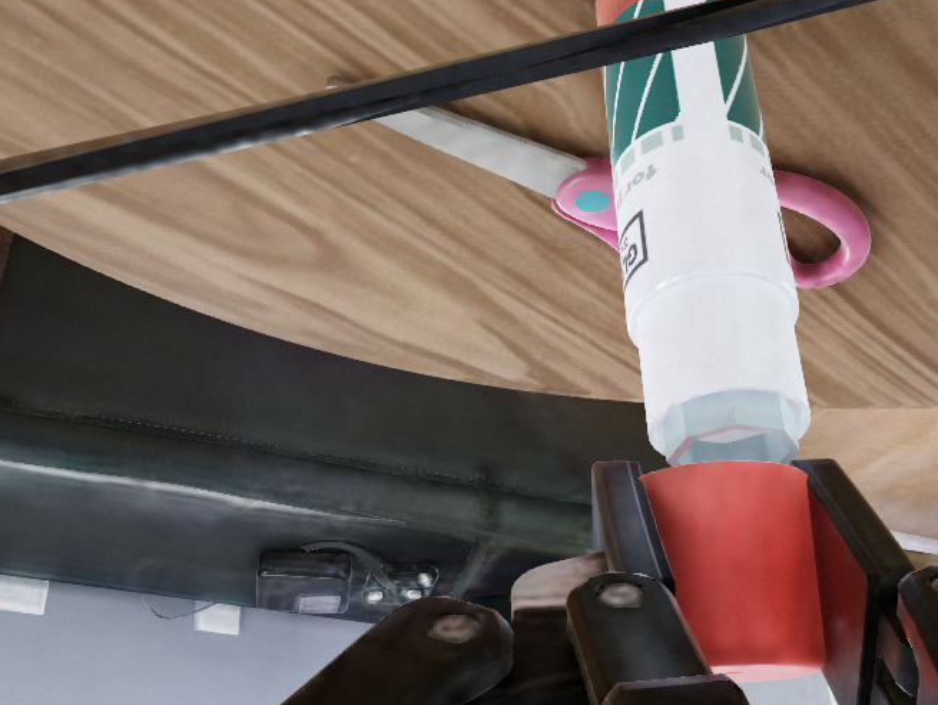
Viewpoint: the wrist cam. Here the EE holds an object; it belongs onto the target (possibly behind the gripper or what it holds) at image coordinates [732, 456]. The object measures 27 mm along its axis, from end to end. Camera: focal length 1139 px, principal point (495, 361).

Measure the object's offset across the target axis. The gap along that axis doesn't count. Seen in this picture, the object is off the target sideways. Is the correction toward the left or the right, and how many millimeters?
Toward the right, 3.0 mm

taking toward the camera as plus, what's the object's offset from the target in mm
-2.7 mm

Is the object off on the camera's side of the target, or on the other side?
the other side

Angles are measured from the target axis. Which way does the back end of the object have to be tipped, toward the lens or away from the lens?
Toward the lens

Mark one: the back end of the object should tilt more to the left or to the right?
right
